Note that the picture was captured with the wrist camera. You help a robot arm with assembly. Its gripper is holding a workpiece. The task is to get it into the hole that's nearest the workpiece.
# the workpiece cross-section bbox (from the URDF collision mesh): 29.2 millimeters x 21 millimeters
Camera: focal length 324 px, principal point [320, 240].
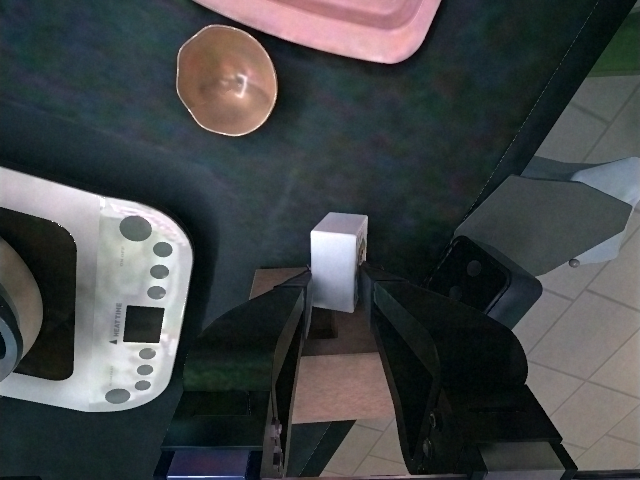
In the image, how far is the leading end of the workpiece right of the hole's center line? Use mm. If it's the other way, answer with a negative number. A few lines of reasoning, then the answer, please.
Leading end at [339, 294], hole at [314, 318]
Gap along the axis ≈ 12.1 mm
Pushed straight in, it lands at [339, 314]
Its miss has a component of 24.8 px right
Scale that way ≈ 2.02 px/mm
Offset = 24.8 / 2.02 = 12.3 mm
So: 12.3

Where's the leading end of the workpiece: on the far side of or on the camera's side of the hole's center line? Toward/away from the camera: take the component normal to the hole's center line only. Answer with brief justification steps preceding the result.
Leading end at [339, 294], hole at [314, 318]
Gap along the axis ≈ 12.1 mm
Pushed straight in, it lands at [339, 314]
Its miss has a component of 3.6 px away from the camera
Scale that way ≈ 1.27 px/mm
Offset = 3.6 / 1.27 = 2.8 mm
So: Far side

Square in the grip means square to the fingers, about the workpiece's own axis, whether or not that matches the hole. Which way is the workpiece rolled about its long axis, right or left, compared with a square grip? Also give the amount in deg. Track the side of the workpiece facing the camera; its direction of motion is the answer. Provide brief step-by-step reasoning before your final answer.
Across its leading end, its midline runs from [320, 291] to [359, 297]
Square in the fingers, that would run from [319, 294] to [359, 294]
So it's rolled about 18° left
So: Left, 18°

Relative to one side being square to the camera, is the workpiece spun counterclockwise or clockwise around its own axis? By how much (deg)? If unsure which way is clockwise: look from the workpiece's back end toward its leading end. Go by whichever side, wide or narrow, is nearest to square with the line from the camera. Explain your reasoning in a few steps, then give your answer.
Across its leading end, its midline runs from [320, 291] to [359, 297]
Square to the camera, that would run from [319, 293] to [359, 294]
So it's rolled about 13° clockwise
So: Clockwise, 13°

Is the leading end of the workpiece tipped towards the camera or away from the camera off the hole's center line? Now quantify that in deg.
Towards, 3°

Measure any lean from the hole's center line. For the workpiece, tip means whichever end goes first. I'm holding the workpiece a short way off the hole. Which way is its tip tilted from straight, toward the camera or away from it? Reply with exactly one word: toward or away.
toward

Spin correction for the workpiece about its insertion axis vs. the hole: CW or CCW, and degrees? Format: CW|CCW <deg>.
CCW 21

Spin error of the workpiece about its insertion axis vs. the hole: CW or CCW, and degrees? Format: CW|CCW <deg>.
CW 21
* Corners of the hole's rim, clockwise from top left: [292, 301], [333, 299], [340, 338], [291, 340]
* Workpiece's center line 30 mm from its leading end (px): [340, 236]
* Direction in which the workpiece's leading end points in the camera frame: [0.00, 0.93, 0.37]
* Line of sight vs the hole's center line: 52°
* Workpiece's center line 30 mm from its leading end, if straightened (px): [340, 237]
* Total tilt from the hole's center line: 3°
